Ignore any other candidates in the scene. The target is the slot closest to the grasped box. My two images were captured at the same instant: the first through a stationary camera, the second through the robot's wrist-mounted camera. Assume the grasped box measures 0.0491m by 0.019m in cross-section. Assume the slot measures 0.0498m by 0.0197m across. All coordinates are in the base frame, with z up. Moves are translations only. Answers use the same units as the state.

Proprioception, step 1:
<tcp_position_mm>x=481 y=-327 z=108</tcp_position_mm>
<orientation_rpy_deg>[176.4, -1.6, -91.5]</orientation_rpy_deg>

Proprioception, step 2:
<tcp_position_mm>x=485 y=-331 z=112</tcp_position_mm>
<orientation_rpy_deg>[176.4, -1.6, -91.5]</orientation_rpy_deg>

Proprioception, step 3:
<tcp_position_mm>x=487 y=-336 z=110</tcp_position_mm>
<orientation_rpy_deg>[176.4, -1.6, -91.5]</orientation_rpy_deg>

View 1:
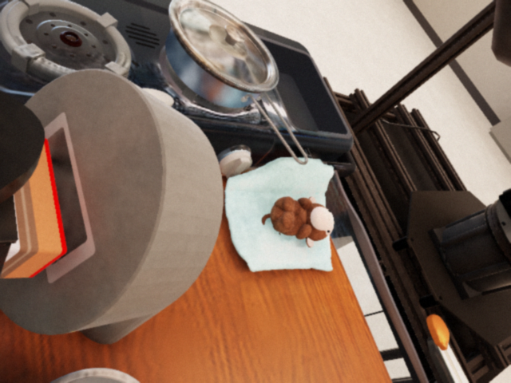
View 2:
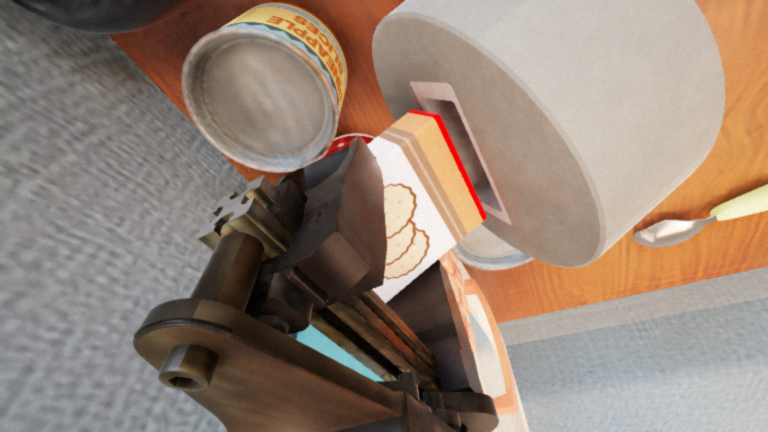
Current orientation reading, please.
[176.4, -1.6, -91.5]
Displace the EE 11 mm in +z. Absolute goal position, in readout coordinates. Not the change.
x=487 y=-336 z=121
